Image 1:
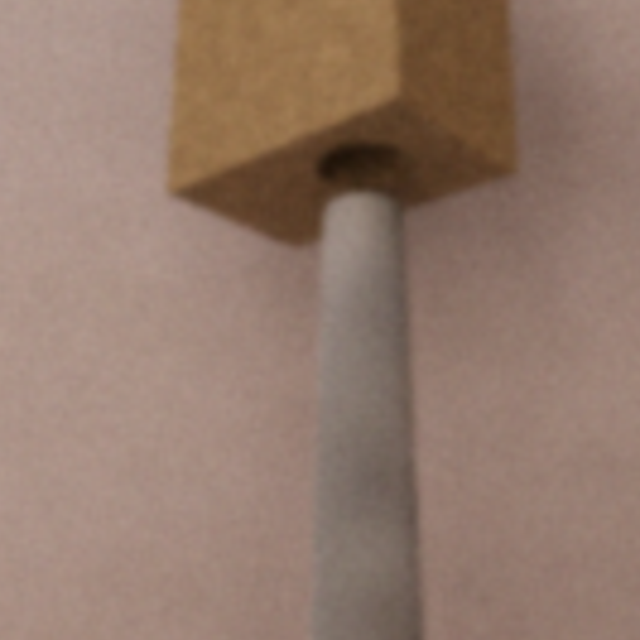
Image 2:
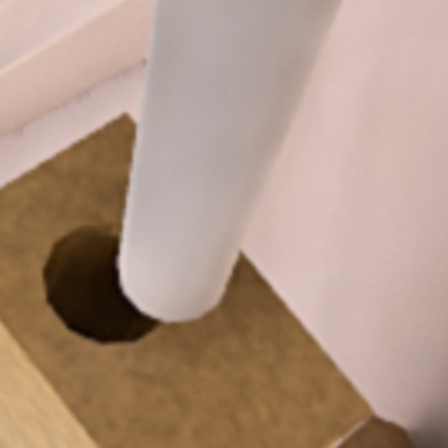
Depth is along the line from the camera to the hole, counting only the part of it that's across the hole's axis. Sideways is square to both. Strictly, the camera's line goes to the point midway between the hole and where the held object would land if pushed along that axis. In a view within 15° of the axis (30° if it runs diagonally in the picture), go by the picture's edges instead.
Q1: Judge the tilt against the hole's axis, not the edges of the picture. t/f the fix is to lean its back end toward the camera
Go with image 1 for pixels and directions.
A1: false
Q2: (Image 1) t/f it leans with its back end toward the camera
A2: true
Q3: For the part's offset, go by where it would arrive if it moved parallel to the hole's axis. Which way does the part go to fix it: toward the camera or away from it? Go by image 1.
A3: Toward the camera, 4 mm.
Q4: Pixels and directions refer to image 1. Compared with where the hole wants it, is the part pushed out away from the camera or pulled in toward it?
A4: Pushed out
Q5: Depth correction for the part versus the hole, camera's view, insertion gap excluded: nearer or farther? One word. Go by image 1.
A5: nearer
